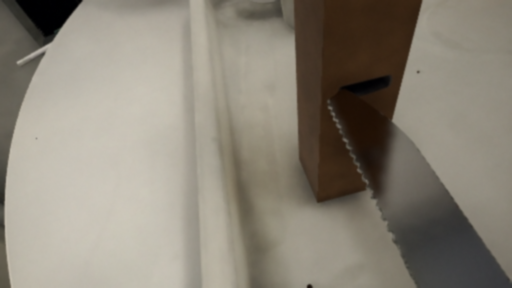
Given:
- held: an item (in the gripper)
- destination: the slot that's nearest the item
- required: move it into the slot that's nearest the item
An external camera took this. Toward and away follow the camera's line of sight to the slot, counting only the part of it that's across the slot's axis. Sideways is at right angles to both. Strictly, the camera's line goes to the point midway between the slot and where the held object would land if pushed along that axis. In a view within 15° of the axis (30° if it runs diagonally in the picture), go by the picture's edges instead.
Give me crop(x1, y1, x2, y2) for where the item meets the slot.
crop(210, 30, 430, 250)
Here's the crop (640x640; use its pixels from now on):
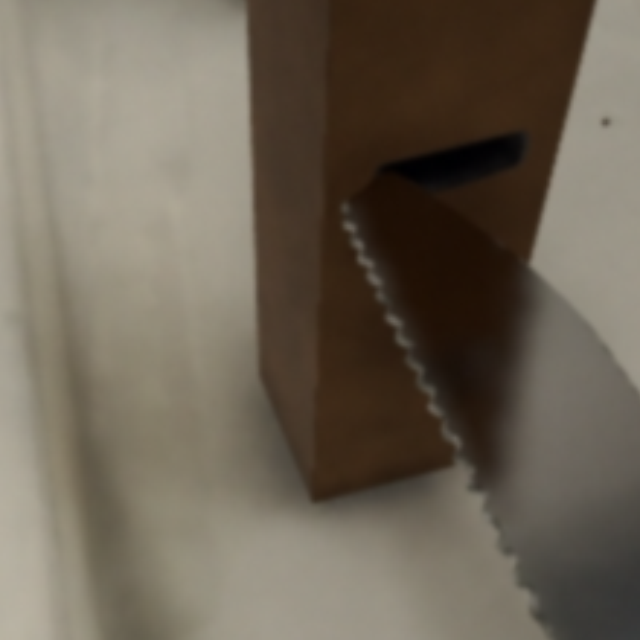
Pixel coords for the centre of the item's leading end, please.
(381, 176)
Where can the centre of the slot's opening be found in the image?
(450, 168)
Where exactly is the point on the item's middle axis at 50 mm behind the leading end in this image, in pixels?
(608, 572)
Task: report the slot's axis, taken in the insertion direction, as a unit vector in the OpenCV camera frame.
[-0.23, -0.71, 0.66]
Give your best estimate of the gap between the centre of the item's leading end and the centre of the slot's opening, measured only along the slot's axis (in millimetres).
4 mm
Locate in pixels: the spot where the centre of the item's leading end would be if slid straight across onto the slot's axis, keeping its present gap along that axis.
(466, 190)
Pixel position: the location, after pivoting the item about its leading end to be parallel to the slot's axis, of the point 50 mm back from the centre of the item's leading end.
(636, 575)
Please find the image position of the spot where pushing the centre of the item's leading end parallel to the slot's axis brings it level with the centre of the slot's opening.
(367, 154)
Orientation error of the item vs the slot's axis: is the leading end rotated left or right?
right
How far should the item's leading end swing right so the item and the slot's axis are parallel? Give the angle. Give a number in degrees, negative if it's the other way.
-2
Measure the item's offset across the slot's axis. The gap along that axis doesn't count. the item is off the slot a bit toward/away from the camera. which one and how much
toward, 10 mm
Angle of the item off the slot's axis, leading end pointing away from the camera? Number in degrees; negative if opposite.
3
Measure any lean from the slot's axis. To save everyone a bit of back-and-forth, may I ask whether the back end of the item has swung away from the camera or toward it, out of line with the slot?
Toward
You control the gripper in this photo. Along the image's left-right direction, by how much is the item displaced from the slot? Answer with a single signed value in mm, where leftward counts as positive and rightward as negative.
+7 mm
